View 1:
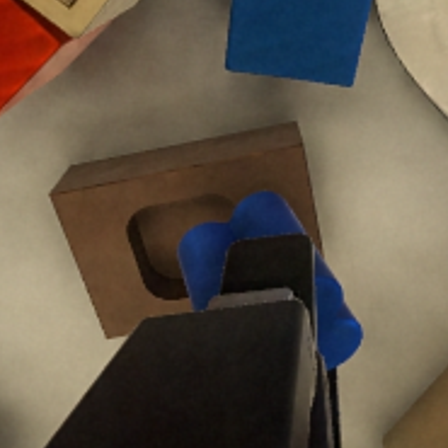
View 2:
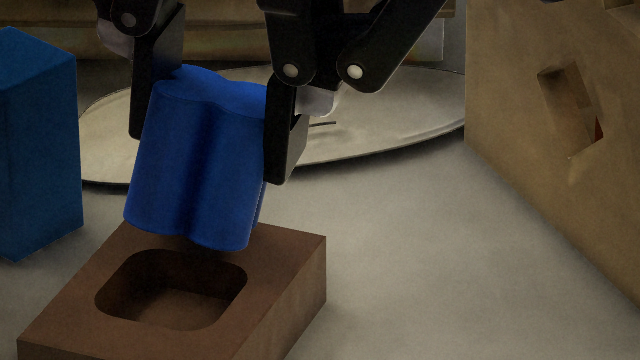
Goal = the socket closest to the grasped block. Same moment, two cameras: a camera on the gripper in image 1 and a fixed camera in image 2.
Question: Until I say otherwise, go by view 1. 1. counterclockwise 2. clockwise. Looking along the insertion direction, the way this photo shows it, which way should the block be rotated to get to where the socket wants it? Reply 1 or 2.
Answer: 2
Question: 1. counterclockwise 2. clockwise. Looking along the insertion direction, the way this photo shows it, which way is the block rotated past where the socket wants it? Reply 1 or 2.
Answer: 1
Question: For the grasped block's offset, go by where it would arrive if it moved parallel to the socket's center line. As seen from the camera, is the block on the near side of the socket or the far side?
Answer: near
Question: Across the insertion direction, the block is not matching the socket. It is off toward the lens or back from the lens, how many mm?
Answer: Toward the lens, 7.5 mm.
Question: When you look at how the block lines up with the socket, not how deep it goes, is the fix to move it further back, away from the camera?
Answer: Yes
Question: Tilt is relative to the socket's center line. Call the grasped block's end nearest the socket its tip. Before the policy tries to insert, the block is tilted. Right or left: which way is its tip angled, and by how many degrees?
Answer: Left, 17 degrees
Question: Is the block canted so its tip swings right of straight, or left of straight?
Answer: Left
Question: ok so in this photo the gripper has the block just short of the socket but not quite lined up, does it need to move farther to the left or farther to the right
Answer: farther to the left
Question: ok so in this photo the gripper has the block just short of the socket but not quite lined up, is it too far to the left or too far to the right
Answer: too far to the right
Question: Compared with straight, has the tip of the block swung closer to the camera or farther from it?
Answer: closer
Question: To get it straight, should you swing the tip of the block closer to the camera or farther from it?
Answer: farther
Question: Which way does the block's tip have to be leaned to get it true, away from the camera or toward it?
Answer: Away
